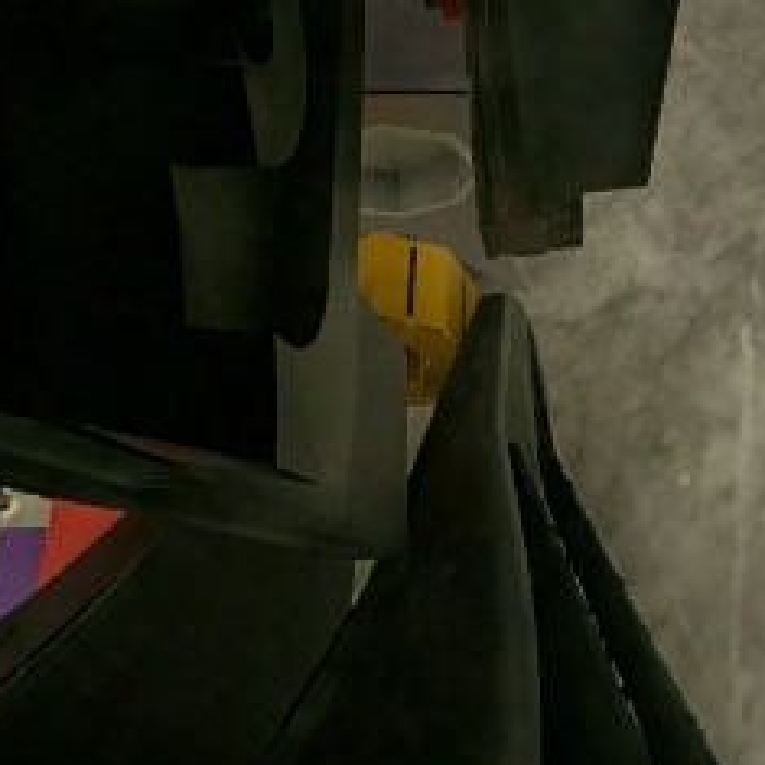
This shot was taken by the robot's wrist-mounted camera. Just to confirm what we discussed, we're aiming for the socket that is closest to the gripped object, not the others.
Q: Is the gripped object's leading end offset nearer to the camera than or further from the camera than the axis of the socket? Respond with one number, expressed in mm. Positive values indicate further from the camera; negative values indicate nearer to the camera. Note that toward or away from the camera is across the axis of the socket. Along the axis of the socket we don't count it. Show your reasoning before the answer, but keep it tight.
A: Leading end at (391, 284), socket at (391, 176)
Gap along the axis ≈ 23.8 mm
Pushed straight in, it lands at (390, 175)
Its miss has a component of 0.3 px nearer to the camera
Scale that way ≈ 2.38 px/mm
Offset = 0.3 / 2.38 = 0.1 mm
=> -0.1
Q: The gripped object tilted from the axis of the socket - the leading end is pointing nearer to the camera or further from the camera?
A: further
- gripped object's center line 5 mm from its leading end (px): (388, 307)
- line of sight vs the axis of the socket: 60 deg
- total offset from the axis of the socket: 0.2 mm
